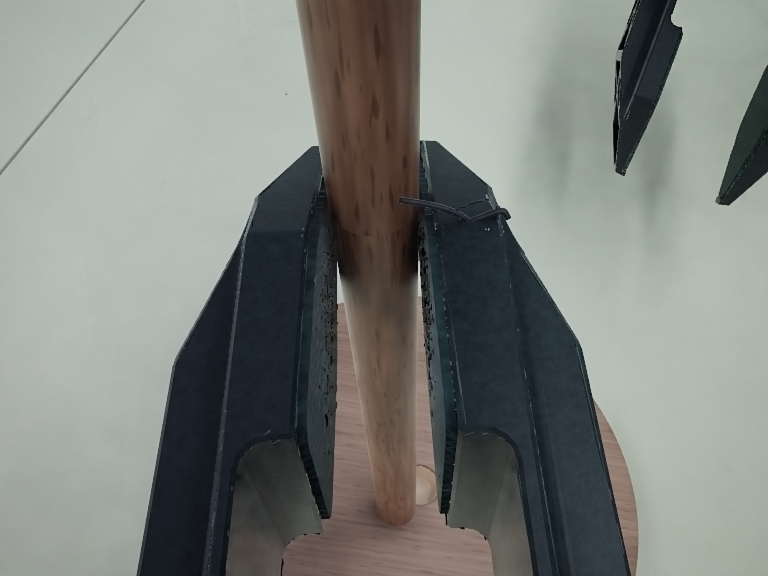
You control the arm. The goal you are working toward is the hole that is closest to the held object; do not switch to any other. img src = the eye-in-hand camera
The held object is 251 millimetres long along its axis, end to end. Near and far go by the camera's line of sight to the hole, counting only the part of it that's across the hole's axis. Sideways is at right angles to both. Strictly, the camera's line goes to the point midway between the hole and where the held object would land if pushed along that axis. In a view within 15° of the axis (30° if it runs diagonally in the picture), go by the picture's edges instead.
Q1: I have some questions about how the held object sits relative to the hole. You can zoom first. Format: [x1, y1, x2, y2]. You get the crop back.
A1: [290, 400, 450, 560]
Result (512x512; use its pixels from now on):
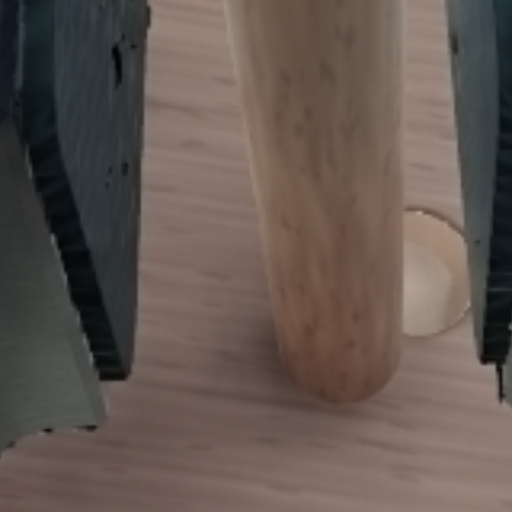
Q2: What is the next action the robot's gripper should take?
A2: Tilt the held object's back end 7 deg right and 6 deg away from the camera, pivoting on its leading end. Shift the held object 3 mm right and 11 mm away from the camera. Then push it straight in.
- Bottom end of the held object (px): (341, 343)
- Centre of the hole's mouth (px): (415, 269)
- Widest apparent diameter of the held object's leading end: 126 px
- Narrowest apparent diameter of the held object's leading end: 123 px
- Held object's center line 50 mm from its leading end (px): (328, 172)
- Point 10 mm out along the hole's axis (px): (432, 236)
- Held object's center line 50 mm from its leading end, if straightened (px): (431, 156)
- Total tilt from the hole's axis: 9 deg
